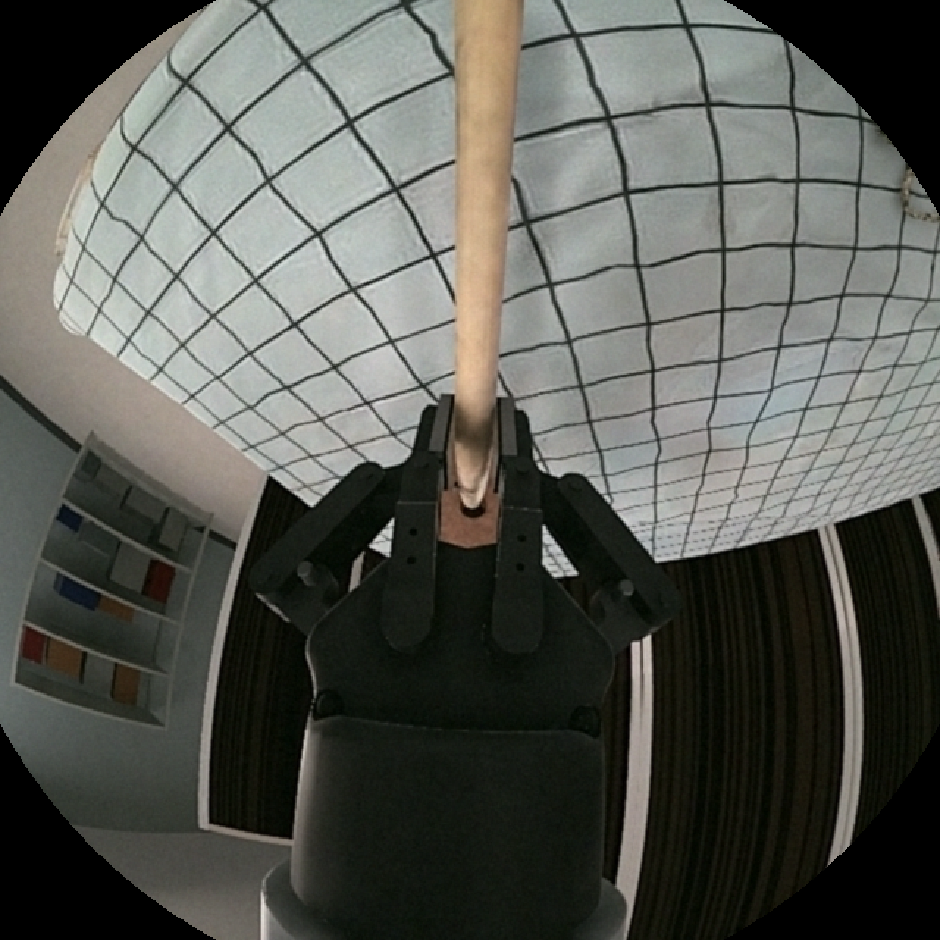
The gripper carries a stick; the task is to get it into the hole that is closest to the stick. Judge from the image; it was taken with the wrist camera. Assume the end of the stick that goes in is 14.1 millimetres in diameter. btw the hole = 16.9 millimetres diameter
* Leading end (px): [471, 500]
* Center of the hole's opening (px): [473, 505]
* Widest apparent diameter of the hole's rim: 28 px
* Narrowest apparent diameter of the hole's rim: 24 px
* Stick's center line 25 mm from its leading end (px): [472, 475]
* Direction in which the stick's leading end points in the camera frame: [-0.02, 0.59, 0.80]
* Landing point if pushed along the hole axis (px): [472, 509]

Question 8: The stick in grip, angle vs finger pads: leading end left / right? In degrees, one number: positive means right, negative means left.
0

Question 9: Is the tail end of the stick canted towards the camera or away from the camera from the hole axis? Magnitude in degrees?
4° away

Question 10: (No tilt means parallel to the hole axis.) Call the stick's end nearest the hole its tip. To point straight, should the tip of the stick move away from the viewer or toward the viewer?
away

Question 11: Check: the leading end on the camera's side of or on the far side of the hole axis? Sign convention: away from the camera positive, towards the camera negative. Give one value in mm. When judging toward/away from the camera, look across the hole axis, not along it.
-2.2

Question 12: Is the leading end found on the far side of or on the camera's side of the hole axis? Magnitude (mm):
2.2 mm to the camera's side
